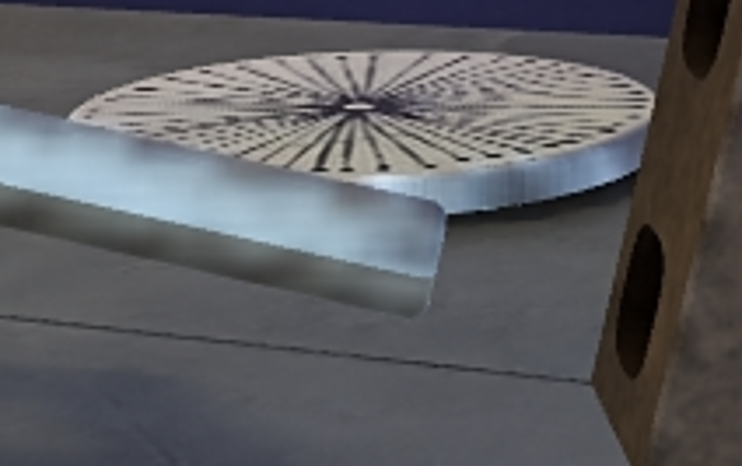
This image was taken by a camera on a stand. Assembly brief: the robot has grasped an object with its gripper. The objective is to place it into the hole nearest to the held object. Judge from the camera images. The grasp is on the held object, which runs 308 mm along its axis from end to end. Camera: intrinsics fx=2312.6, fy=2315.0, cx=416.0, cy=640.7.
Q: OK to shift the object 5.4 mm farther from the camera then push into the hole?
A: Not yet. That move goes the wrong way. Tilt the object's back end 8° closer to the camera, pivoting on its leading end. Shift the object 5.4 mm closer to the camera. Then guide it straight in.
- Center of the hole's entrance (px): (638, 301)
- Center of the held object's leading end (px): (438, 263)
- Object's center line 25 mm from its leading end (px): (132, 203)
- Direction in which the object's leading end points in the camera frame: [0.98, 0.19, 0.03]
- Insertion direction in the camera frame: [0.98, 0.13, 0.16]
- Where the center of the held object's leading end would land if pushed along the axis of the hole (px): (625, 292)
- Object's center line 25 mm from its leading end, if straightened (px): (129, 213)
